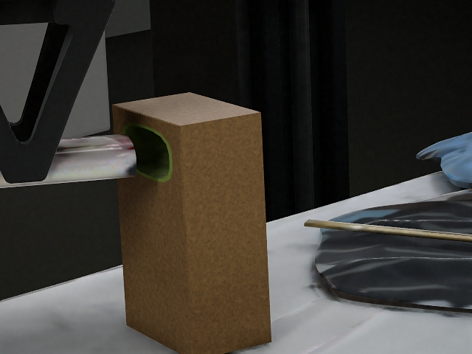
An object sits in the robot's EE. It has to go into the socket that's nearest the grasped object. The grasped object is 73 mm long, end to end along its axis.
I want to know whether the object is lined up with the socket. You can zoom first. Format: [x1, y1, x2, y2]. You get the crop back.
[30, 60, 210, 240]
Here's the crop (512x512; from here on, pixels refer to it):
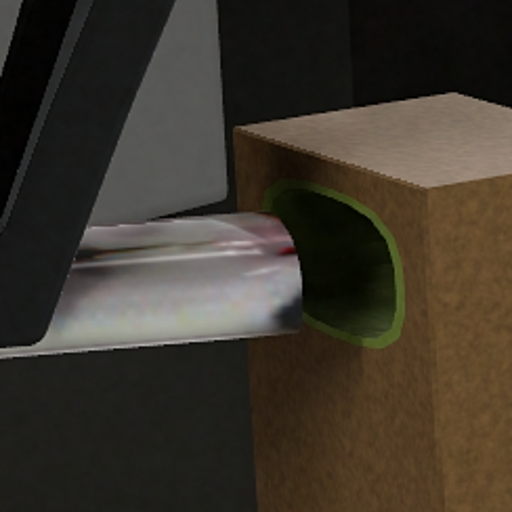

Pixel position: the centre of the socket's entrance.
(331, 262)

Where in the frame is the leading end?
(283, 271)

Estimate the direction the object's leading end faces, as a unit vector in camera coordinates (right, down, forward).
[0.98, -0.08, 0.20]

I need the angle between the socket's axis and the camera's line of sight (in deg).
64

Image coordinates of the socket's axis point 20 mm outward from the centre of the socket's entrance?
(195, 286)

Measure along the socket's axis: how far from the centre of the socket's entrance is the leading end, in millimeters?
7.3 mm

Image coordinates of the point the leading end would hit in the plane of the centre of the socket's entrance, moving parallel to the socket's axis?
(332, 262)

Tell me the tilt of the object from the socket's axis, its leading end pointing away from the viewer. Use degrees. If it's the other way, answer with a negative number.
-18

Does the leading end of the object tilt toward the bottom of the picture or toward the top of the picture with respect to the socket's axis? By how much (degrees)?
5° down

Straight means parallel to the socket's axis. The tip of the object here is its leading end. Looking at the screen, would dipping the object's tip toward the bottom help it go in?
No
